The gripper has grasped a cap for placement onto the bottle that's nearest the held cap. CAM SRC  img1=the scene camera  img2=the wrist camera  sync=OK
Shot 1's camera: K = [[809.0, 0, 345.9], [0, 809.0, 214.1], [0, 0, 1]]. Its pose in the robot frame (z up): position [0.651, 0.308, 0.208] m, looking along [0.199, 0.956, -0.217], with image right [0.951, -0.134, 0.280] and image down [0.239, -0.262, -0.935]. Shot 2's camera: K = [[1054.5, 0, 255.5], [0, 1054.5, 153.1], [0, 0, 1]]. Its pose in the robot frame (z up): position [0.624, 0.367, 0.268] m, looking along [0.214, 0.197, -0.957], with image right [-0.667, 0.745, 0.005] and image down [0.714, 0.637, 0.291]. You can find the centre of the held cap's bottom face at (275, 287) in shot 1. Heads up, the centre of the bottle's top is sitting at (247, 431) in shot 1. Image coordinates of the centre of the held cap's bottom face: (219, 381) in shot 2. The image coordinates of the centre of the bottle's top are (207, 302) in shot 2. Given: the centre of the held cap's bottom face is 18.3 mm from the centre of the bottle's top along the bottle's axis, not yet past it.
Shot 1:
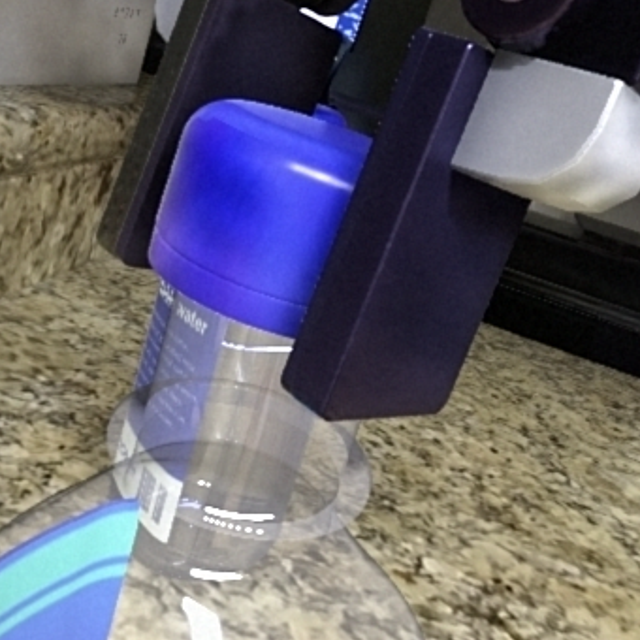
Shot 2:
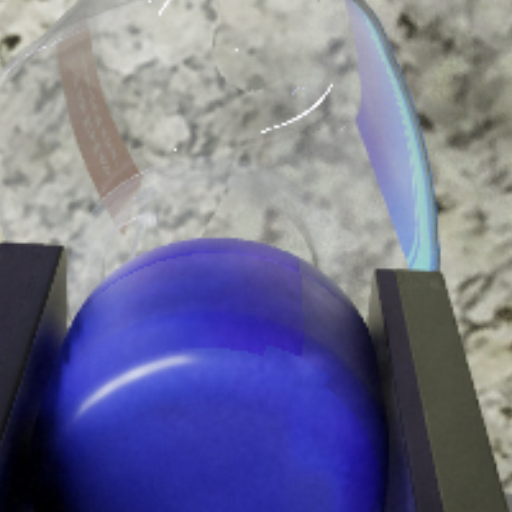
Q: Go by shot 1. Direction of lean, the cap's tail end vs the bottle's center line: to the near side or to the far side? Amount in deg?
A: 1 degree to the far side
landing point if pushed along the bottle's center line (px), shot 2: (224, 301)
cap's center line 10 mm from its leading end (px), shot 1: (301, 209)
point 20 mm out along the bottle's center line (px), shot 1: (291, 281)
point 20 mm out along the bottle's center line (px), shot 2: (199, 391)
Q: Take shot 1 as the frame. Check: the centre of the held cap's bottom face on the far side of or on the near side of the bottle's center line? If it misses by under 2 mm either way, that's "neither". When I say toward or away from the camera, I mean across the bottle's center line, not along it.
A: neither
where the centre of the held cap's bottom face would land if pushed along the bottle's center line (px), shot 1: (237, 423)
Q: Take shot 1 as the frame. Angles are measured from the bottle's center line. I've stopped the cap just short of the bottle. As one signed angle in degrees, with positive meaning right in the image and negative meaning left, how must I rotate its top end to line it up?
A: -2°
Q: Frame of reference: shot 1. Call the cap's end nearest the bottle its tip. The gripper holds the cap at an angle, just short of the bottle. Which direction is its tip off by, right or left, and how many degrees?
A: Left, 2 degrees
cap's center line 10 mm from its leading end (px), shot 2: (215, 441)
